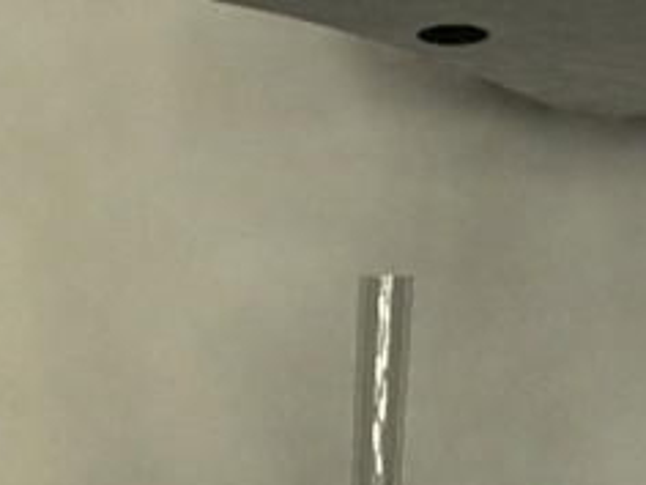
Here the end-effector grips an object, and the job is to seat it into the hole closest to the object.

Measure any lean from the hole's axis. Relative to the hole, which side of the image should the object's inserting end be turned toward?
Left

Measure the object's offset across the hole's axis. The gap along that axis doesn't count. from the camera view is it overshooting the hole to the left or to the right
to the left
